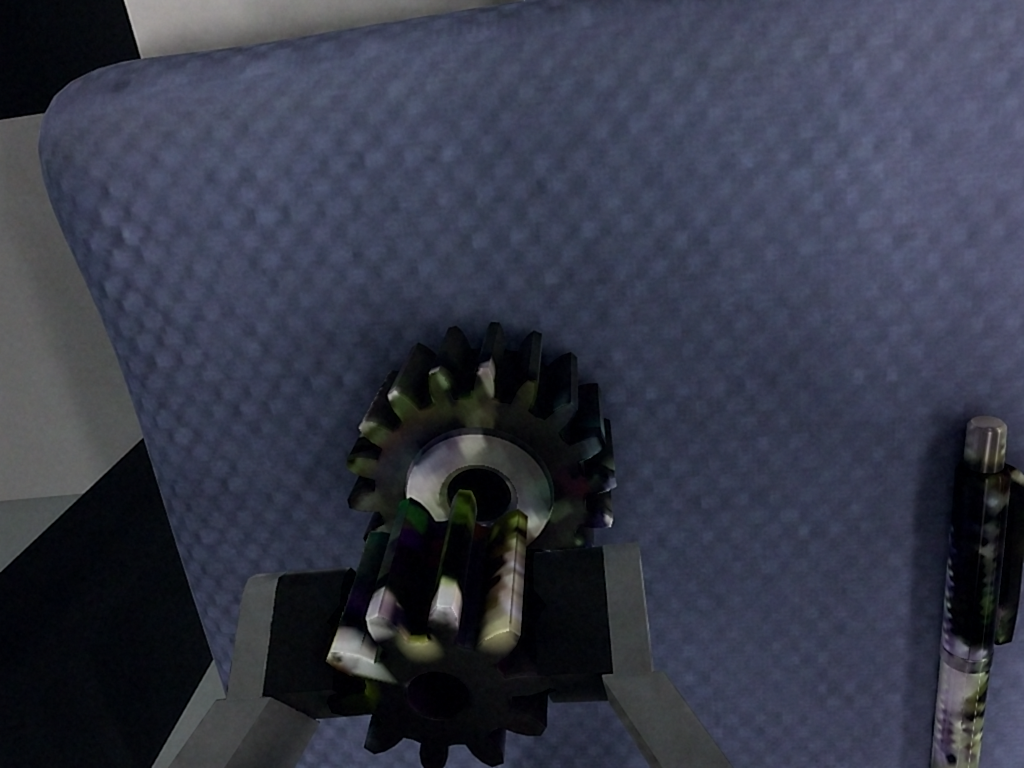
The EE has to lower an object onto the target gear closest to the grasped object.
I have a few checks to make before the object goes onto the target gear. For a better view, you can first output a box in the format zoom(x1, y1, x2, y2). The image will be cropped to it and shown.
zoom(200, 328, 640, 768)
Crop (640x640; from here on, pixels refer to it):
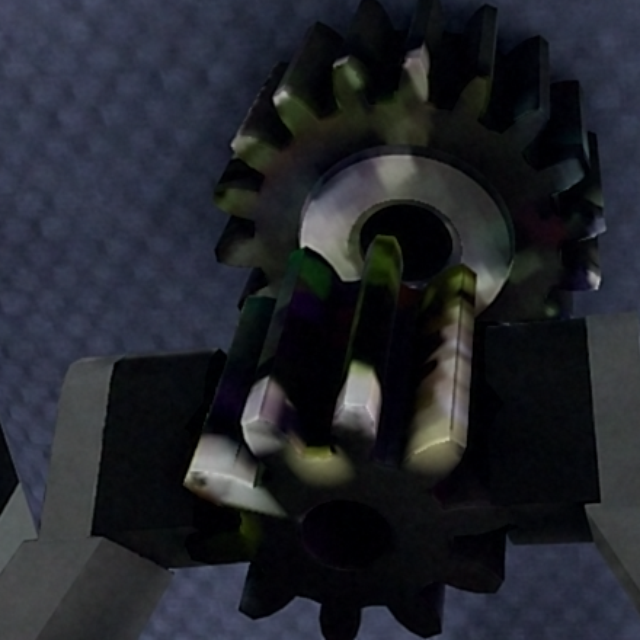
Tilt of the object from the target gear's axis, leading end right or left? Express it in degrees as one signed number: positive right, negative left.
-1
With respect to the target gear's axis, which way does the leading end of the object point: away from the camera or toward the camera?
Toward
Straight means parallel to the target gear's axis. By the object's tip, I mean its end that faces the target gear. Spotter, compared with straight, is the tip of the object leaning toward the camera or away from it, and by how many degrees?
Toward the camera, 4°
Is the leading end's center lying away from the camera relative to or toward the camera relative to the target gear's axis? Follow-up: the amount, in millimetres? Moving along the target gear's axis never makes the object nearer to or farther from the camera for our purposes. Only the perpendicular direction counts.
Toward, 1.8 mm
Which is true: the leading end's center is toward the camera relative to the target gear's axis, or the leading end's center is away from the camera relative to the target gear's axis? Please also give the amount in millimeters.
Toward, 1.8 mm
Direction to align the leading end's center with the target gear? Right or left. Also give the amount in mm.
Right, 0.8 mm
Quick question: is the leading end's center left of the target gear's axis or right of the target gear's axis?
Left
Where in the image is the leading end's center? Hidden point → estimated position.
(377, 349)
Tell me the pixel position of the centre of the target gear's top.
(404, 249)
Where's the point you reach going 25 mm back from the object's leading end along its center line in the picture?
(345, 535)
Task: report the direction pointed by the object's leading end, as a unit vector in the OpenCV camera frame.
[0.06, -0.46, 0.89]
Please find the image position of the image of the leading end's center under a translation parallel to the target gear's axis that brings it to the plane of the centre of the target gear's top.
(401, 236)
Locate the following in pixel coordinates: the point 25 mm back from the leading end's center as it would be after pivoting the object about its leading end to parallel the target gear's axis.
(340, 521)
